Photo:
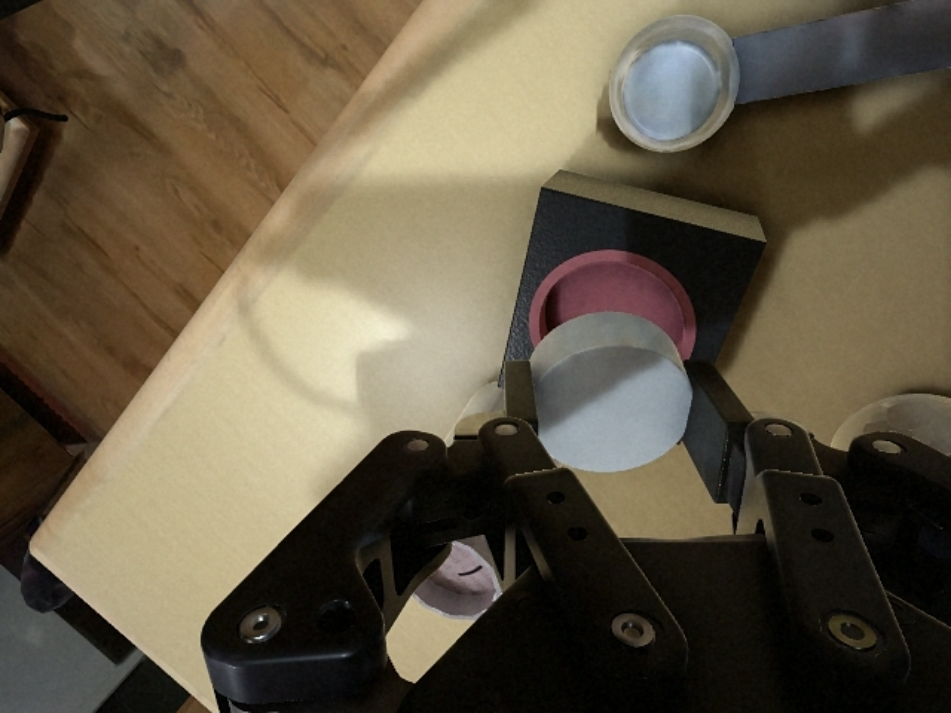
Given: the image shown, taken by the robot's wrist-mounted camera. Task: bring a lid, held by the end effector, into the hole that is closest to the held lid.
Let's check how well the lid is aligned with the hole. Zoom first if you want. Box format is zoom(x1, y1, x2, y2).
zoom(470, 140, 790, 460)
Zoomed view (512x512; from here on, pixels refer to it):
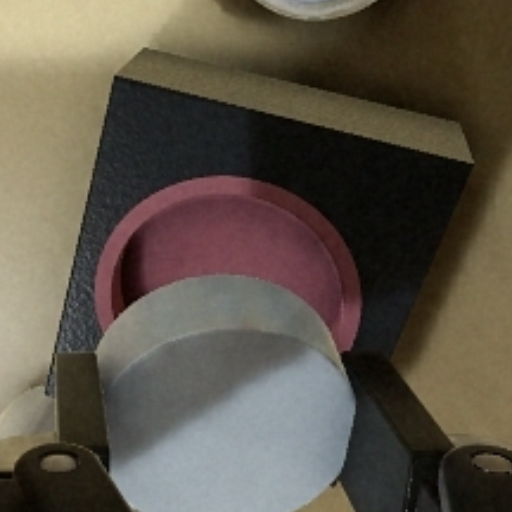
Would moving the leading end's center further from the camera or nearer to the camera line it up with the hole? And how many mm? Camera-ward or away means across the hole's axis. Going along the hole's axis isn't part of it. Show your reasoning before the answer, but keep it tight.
Leading end at (211, 379), hole at (222, 303)
Gap along the axis ≈ 40.9 mm
Pushed straight in, it lands at (236, 291)
Its miss has a component of 15.2 px nearer to the camera
Scale that way ≈ 4.18 px/mm
Offset = 15.2 / 4.18 = 3.6 mm
=> Further, 3.6 mm
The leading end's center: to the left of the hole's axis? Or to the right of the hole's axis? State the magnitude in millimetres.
Right, 2.1 mm
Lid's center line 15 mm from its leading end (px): (222, 431)
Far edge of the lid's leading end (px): (182, 470)
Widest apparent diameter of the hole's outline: 232 px
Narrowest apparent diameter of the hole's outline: 207 px
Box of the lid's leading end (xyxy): [90, 274, 336, 470]
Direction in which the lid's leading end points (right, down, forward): [0.05, -0.56, 0.83]
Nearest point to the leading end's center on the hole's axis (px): (195, 392)
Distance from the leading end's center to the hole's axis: 4.2 mm
